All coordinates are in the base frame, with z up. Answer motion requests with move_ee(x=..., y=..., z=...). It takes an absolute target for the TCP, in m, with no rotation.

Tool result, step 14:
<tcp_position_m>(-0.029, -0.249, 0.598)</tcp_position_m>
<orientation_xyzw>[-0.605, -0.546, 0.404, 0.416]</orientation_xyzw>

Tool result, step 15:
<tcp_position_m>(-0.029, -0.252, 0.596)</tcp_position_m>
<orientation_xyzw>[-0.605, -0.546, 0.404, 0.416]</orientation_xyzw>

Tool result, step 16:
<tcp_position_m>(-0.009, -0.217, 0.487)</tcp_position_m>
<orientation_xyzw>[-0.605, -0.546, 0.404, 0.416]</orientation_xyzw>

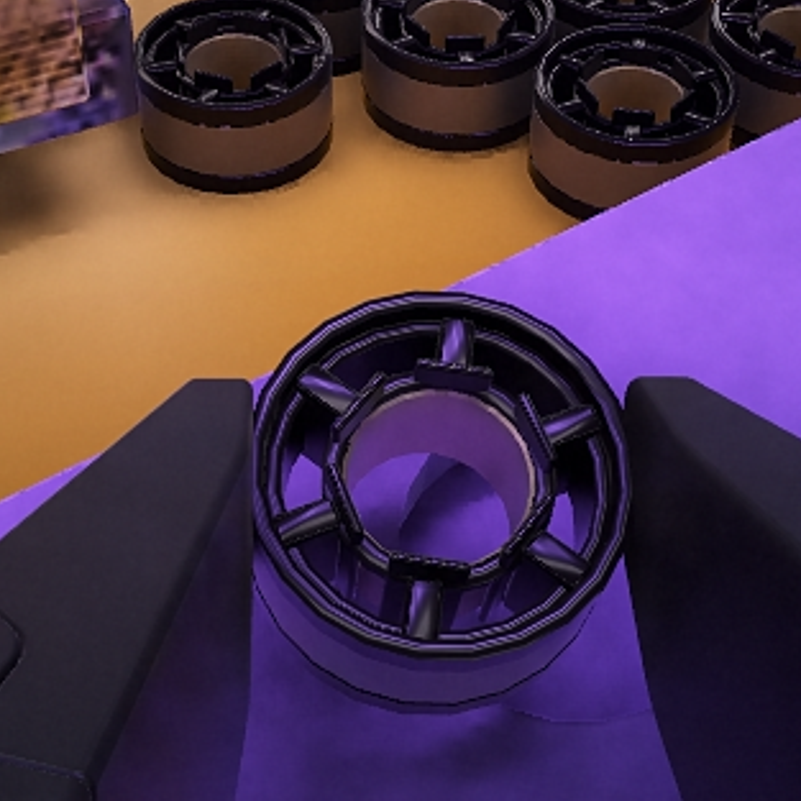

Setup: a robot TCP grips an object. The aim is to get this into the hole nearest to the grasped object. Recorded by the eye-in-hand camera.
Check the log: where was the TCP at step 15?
(-0.029, -0.252, 0.596)
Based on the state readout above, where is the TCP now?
(-0.009, -0.217, 0.487)
